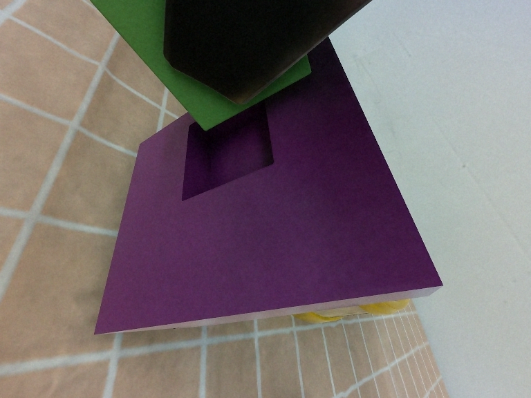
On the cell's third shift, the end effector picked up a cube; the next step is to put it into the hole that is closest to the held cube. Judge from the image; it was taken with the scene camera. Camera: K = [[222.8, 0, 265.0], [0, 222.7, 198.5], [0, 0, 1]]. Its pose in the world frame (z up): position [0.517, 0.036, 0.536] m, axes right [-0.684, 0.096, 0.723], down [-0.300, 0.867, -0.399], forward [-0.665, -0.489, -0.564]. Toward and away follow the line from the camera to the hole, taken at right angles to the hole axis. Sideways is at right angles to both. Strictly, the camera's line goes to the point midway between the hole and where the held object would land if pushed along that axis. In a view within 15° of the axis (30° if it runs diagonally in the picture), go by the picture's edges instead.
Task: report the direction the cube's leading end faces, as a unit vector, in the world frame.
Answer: [-0.94, 0.09, -0.32]
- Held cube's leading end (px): (246, 77)
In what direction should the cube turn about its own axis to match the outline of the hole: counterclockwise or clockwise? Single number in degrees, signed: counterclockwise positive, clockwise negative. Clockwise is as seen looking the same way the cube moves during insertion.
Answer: -9
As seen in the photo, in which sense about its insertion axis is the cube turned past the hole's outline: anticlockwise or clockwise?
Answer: anticlockwise
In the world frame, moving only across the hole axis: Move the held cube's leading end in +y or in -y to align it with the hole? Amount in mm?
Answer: 13.7 mm +y
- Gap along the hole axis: 6.3 mm
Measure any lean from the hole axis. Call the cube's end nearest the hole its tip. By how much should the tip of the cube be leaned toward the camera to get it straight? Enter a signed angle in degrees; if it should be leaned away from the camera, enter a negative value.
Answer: -2°
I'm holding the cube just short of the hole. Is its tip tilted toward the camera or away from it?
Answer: Toward the camera.
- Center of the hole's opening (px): (222, 140)
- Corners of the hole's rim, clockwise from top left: (189, 125), (261, 79), (274, 162), (181, 204)
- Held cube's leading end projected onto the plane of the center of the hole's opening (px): (256, 92)
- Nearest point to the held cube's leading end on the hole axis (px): (209, 129)
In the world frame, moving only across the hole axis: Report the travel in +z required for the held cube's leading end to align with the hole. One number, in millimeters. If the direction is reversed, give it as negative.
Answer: -14.9
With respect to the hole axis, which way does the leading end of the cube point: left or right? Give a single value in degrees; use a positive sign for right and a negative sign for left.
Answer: -8
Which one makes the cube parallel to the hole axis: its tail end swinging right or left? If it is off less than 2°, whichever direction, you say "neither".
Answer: Left
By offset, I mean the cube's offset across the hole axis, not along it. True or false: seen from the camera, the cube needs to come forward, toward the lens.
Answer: True
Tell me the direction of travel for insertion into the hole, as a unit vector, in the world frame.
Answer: [-0.97, 0.00, -0.22]
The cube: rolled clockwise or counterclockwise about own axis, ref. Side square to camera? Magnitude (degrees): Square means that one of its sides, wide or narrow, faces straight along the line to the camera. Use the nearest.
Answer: 5° clockwise
